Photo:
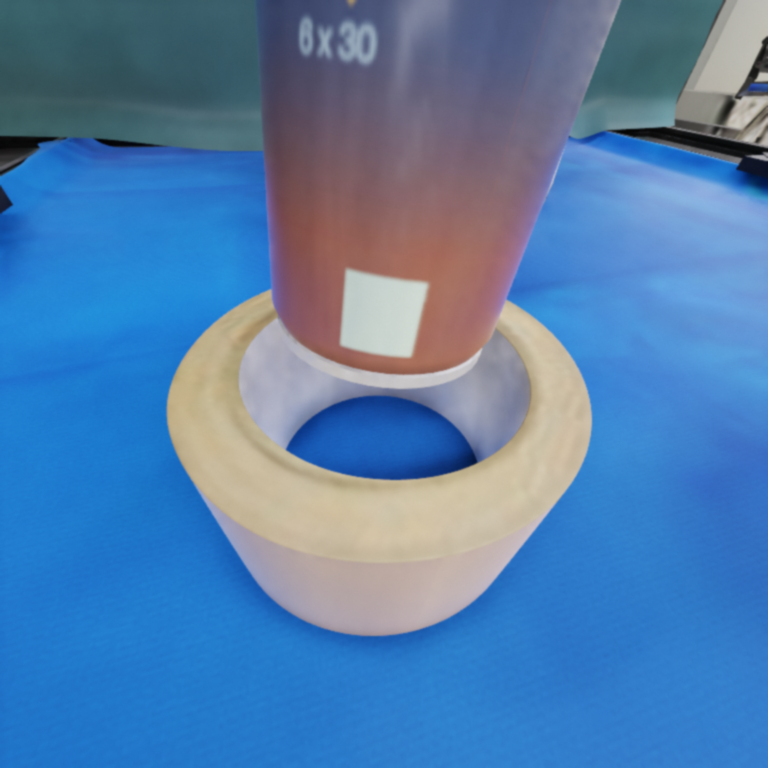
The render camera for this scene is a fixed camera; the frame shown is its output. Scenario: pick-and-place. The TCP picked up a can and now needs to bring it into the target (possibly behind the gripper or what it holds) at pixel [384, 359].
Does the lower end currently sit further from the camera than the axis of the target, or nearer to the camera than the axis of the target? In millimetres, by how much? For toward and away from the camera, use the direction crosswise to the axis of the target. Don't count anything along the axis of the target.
Nearer, 0.4 mm
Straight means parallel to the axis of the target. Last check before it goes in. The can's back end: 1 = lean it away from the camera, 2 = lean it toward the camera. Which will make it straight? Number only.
2
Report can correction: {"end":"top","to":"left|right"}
{"end":"top","to":"left"}
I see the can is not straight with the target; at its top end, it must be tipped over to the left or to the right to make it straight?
It must be tipped to the left.
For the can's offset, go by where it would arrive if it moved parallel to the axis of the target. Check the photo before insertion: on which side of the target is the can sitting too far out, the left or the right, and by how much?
The left, 1.0 mm
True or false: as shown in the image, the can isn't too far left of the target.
False
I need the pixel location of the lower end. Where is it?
(382, 324)
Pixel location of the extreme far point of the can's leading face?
(383, 284)
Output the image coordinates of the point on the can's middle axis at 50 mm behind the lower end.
(424, 55)
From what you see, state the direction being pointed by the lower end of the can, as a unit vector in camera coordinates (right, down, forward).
[-0.14, 0.78, 0.61]
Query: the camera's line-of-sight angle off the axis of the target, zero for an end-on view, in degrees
50°
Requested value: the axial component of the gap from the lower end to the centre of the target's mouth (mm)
11.5 mm
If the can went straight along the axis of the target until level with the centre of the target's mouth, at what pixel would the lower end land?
(381, 359)
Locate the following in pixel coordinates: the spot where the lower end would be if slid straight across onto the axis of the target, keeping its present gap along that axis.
(386, 323)
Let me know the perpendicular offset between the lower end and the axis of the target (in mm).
1.0 mm
